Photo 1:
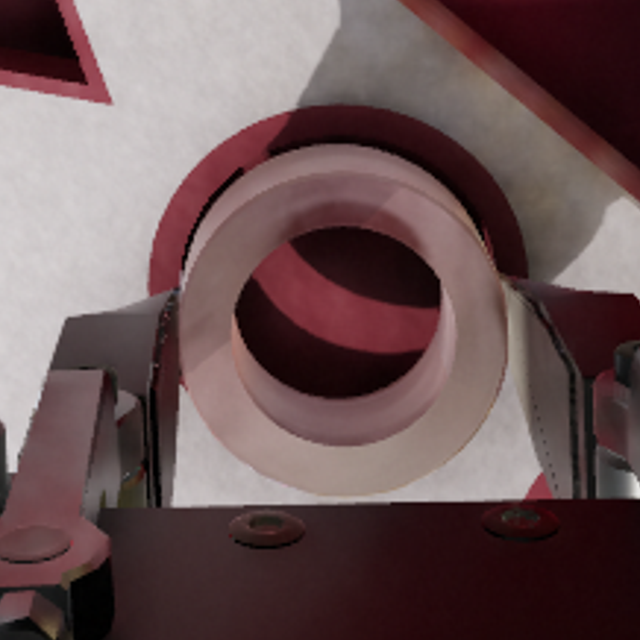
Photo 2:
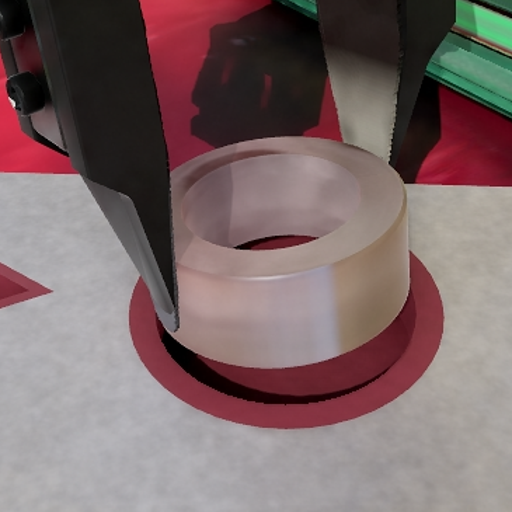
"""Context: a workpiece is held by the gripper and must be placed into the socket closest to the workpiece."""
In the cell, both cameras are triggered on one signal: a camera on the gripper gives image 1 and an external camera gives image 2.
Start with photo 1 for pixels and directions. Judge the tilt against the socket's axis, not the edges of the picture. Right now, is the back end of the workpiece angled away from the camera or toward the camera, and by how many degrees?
Toward the camera, 7 degrees
